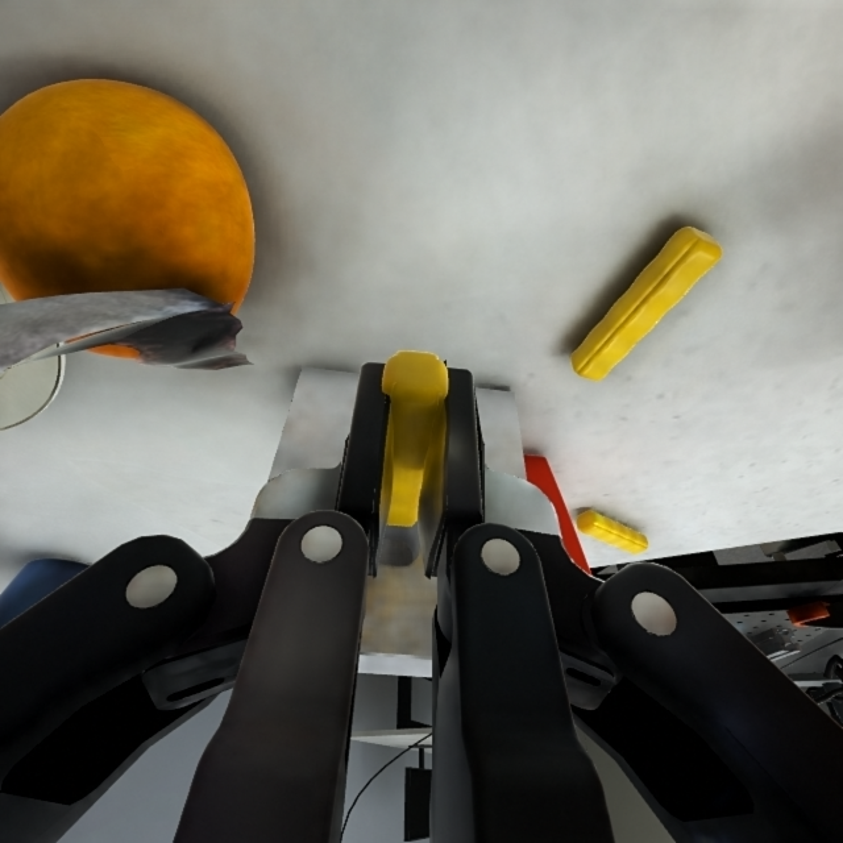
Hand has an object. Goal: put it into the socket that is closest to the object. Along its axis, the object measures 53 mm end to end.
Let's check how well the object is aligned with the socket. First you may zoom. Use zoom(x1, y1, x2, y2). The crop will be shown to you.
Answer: zoom(290, 380, 560, 650)
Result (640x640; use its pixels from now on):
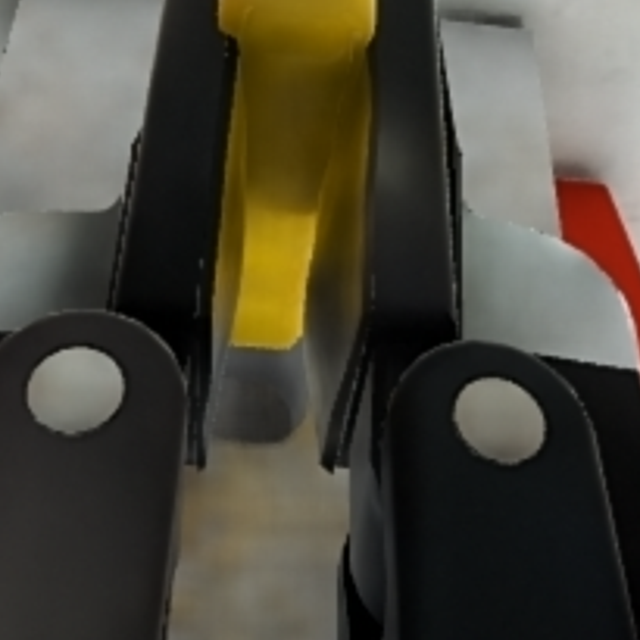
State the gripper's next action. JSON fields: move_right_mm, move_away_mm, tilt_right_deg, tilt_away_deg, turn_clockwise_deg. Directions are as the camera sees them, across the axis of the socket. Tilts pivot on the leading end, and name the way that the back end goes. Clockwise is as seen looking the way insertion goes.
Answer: {"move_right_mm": 0.3, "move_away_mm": -5.6, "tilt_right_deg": 2, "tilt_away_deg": 0, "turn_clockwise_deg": 0}
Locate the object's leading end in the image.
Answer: (259, 302)
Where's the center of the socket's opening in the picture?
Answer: (247, 379)
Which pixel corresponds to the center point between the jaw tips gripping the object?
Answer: (291, 53)
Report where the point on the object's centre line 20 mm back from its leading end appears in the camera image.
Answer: (273, 207)
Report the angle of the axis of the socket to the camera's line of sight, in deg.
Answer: 25 degrees
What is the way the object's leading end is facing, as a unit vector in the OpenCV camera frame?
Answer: [-0.11, 0.64, 0.76]
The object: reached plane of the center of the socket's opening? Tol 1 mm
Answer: no
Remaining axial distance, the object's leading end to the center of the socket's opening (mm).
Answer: 8.6 mm
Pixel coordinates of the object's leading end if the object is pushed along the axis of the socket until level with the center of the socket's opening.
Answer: (253, 337)
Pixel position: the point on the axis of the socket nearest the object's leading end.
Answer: (254, 346)
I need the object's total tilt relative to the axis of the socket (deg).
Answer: 2 degrees
